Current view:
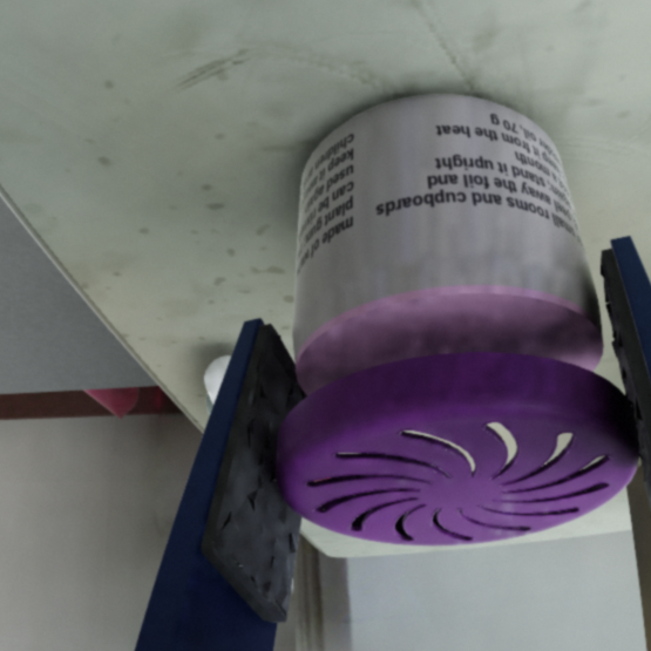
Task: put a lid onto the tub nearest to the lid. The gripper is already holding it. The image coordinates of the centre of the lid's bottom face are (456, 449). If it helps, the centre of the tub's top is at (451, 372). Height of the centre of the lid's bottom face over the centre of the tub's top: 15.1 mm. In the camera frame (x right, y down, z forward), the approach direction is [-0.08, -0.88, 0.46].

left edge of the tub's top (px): (299, 387)
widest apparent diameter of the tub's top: 306 px
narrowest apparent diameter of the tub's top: 130 px
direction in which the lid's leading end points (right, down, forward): [-0.05, -0.82, 0.57]
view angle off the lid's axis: 65°
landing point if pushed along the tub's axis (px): (449, 371)

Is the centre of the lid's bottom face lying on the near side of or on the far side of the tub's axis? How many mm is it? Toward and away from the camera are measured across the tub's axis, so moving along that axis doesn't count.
0.5 mm to the near side

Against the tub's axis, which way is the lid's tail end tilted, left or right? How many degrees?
1° left

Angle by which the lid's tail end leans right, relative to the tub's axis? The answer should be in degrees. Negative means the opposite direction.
-1

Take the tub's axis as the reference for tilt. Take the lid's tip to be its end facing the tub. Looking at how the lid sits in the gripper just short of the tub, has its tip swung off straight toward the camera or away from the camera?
Its tip has swung 7° away from the camera.

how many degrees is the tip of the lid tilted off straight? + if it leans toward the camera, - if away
-7°
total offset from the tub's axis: 0.6 mm
